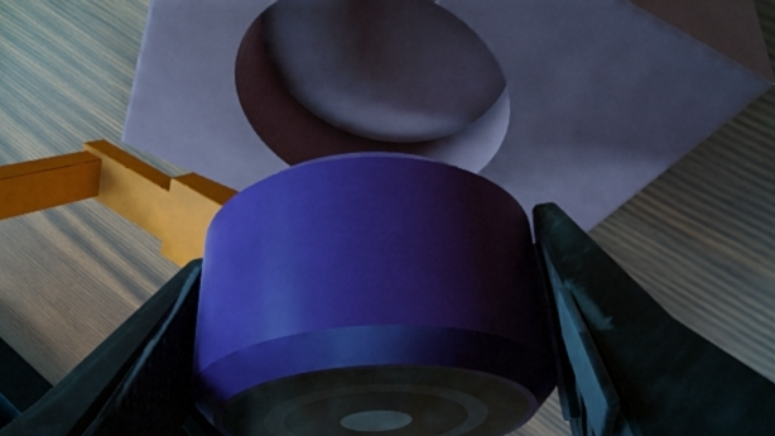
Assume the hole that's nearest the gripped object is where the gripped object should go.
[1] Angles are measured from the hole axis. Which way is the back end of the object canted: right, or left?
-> It's canted right.

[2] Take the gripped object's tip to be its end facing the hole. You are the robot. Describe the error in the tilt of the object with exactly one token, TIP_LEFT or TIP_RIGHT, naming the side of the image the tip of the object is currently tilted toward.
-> TIP_LEFT

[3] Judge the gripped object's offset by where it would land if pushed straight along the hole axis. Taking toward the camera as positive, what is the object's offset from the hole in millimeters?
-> 2 mm

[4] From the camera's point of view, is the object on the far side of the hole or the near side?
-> The near side

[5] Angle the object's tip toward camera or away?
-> away

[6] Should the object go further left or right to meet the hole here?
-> left

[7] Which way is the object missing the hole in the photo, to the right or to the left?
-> It's missing it to the right.

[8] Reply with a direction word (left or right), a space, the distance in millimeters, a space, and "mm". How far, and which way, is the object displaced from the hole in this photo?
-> right 5 mm
